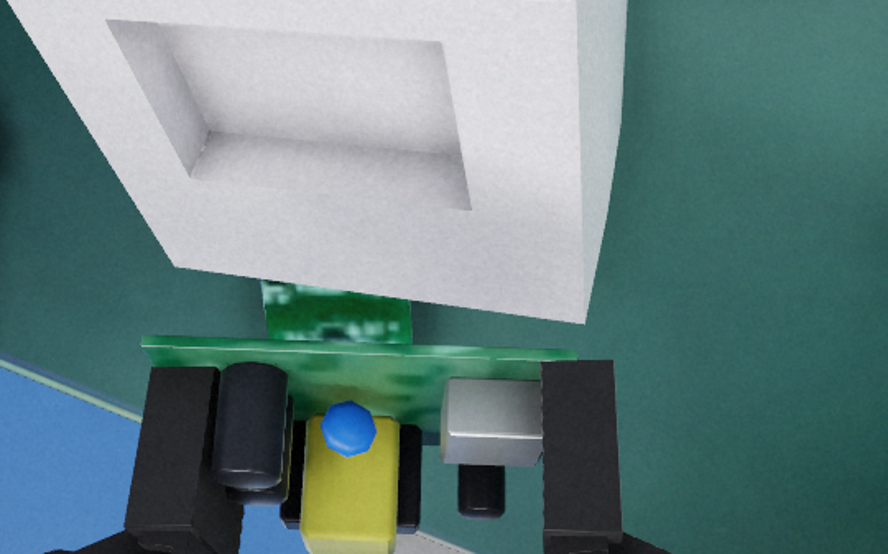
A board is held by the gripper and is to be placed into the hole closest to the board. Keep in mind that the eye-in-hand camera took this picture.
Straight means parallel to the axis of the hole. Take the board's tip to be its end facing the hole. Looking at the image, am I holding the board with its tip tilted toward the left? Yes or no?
Yes

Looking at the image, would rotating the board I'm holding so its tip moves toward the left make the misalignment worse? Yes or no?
Yes

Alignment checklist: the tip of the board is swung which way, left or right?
left

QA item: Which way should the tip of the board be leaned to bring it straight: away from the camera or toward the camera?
The tip should be leaned 2° away from the camera.

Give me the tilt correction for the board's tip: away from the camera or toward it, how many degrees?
Away from the camera, 2°

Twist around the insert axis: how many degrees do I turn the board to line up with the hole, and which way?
11°, counterclockwise

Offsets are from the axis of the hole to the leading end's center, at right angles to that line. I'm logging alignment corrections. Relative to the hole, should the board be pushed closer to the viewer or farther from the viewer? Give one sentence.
It should be pushed farther from the viewer.

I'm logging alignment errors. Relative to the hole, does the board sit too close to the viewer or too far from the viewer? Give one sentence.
It sits too close to the viewer.

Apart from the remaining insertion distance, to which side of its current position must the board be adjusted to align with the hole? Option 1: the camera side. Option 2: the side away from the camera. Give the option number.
2

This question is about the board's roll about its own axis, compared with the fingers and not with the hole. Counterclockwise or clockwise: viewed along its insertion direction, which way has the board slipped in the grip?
It has slipped clockwise in the grip.

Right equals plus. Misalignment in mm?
20.0 mm
